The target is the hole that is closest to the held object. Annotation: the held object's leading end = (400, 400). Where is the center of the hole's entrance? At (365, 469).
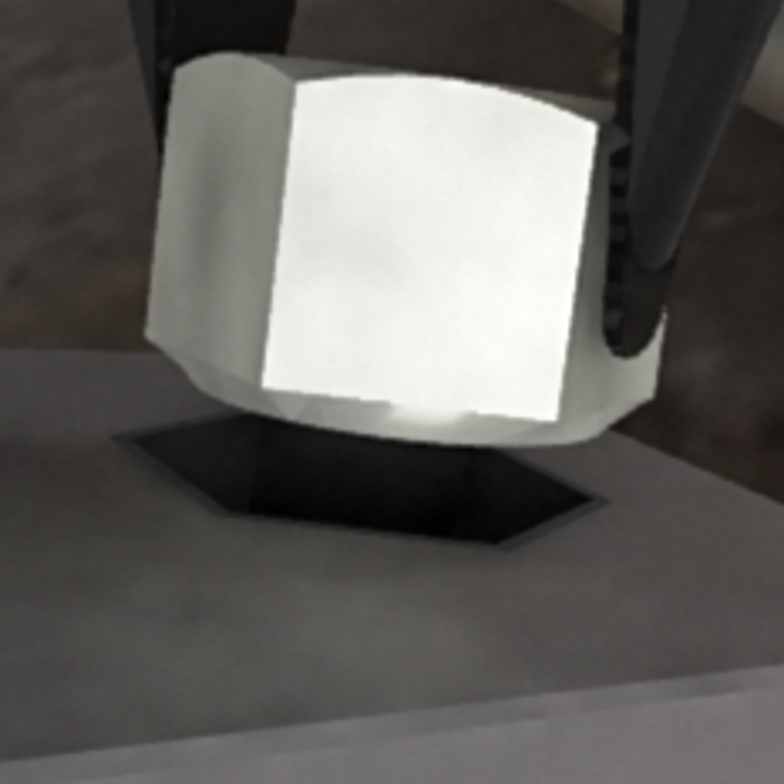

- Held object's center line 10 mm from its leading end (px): (428, 175)
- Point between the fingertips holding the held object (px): (403, 308)
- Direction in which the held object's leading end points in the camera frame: [-0.13, 0.98, 0.12]
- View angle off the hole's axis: 75°
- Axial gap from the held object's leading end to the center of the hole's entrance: 6 mm
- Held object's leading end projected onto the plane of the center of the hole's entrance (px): (382, 519)
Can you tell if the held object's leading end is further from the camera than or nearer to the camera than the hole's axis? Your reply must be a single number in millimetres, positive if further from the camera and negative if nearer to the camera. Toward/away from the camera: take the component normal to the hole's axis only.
-8
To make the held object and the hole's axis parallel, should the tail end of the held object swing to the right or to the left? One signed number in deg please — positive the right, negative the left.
1
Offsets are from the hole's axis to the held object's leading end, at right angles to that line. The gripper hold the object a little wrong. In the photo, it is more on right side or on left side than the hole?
Right side
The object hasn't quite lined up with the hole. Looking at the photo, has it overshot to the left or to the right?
It has overshot to the right.
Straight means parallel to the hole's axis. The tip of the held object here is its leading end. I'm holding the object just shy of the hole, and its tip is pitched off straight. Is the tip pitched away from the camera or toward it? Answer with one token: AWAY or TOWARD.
TOWARD
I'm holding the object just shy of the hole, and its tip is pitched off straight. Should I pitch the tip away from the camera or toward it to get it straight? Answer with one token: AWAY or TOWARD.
AWAY
